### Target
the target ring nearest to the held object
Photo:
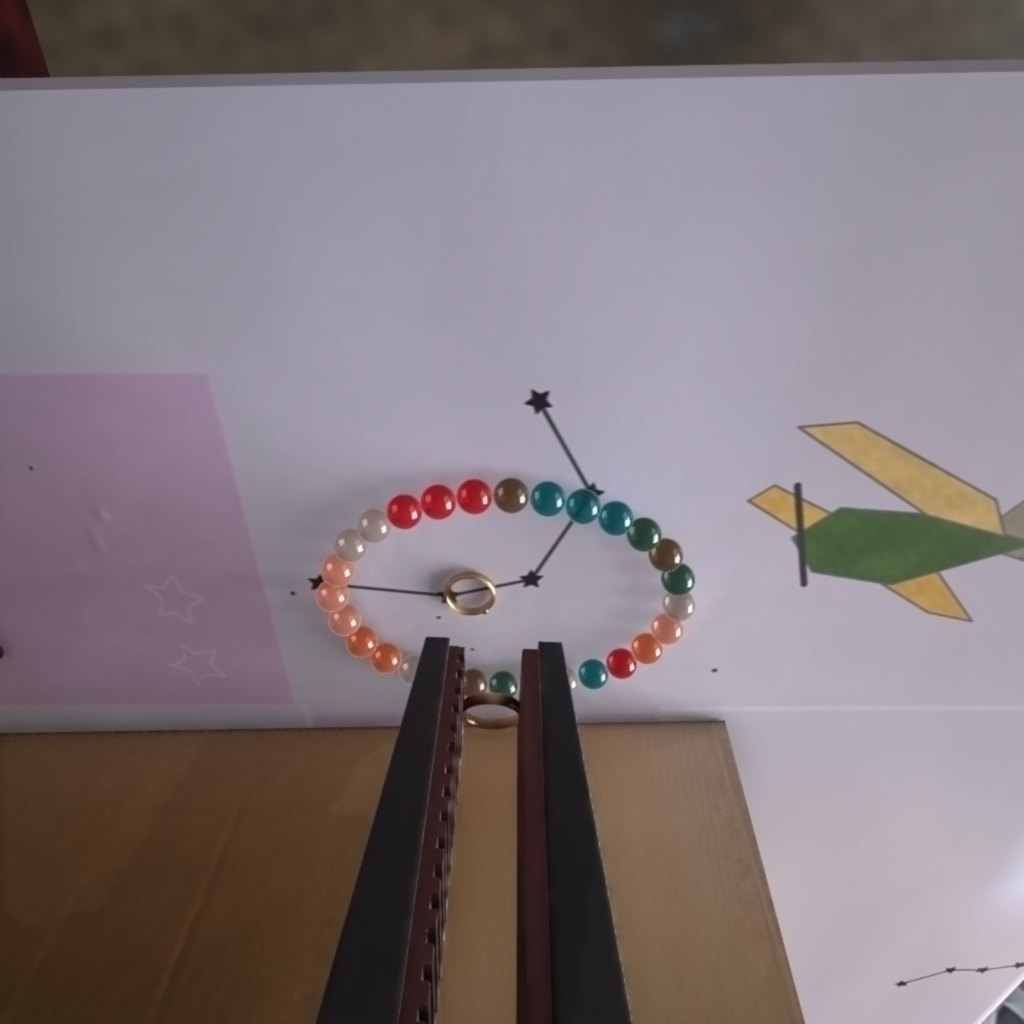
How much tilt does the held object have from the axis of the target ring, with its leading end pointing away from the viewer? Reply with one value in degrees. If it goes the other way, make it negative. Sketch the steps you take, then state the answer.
If it were straight, the held object would be seen about 49° from end-on
It's seen about 65° from end-on
Its back end leans 65 - 49 = 16° away from the viewer, so its leading end points toward the viewer
So: -16
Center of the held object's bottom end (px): (489, 706)
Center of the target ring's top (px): (470, 598)
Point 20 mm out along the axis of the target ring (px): (466, 658)
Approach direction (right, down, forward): [0.00, -0.54, 0.84]

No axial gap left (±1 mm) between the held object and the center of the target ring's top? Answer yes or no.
No
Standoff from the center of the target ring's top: 32.5 mm
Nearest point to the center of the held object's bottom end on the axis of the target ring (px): (462, 704)
